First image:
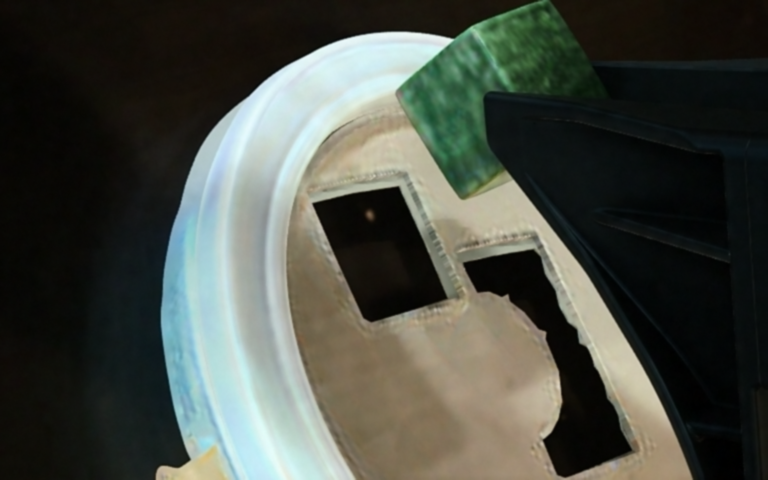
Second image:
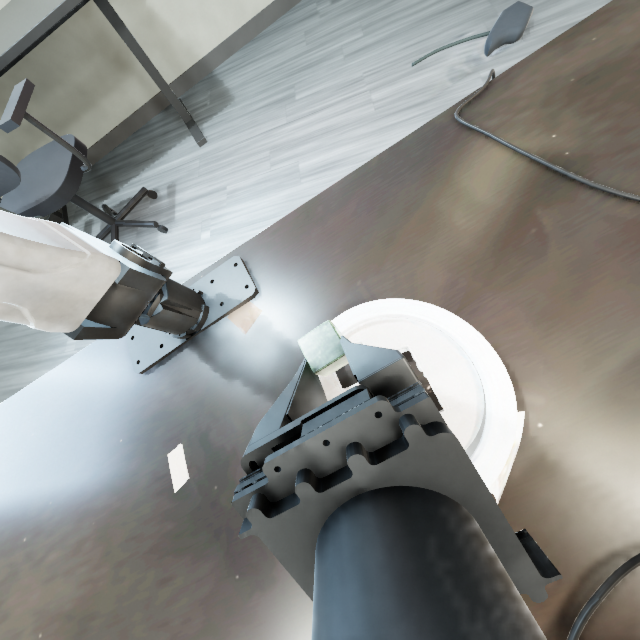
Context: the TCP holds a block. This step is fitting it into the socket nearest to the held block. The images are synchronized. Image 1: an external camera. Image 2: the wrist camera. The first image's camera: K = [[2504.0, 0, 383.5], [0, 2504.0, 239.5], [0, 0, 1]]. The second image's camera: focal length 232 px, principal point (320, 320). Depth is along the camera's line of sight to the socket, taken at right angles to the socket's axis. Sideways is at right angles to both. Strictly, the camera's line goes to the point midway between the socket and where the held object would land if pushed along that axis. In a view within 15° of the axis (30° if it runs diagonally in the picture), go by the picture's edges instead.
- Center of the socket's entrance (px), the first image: (385, 244)
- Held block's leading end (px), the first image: (464, 132)
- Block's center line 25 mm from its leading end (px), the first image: (534, 76)
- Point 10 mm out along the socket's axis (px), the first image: (413, 226)
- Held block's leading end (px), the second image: (332, 352)
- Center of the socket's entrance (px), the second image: (352, 364)
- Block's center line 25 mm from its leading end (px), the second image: (323, 347)
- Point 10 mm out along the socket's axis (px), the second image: (350, 363)
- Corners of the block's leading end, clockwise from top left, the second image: (310, 347), (338, 328), (357, 358), (326, 377)
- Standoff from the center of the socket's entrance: 41.1 mm
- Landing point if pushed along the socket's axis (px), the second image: (341, 358)
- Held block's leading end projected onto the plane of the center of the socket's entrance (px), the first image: (348, 211)

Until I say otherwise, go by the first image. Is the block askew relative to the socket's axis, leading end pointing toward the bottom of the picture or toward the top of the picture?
Down

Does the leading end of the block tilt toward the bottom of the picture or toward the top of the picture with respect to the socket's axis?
Down

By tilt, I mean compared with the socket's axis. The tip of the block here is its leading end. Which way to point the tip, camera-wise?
Toward the camera.

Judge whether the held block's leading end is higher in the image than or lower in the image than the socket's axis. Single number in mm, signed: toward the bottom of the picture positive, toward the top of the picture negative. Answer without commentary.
-11.3

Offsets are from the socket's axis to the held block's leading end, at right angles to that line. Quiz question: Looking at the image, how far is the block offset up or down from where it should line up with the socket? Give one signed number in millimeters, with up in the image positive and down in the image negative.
+11.3 mm

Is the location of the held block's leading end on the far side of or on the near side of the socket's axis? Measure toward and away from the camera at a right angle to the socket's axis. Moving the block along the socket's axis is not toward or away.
Near side

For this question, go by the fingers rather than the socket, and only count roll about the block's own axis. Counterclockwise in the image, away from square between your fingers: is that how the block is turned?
Yes

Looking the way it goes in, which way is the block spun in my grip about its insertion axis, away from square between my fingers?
Counterclockwise

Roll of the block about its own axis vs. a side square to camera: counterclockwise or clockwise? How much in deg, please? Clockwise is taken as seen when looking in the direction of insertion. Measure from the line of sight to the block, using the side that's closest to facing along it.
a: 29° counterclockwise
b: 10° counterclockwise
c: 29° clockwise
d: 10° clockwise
d

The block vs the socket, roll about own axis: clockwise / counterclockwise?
Counterclockwise

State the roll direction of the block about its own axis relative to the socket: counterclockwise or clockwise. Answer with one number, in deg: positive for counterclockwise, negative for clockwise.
6

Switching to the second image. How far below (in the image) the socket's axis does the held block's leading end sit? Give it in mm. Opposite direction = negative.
-6.4

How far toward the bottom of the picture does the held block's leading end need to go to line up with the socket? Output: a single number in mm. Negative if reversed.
6.4

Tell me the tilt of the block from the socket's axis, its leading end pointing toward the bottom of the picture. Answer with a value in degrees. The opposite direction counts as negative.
1
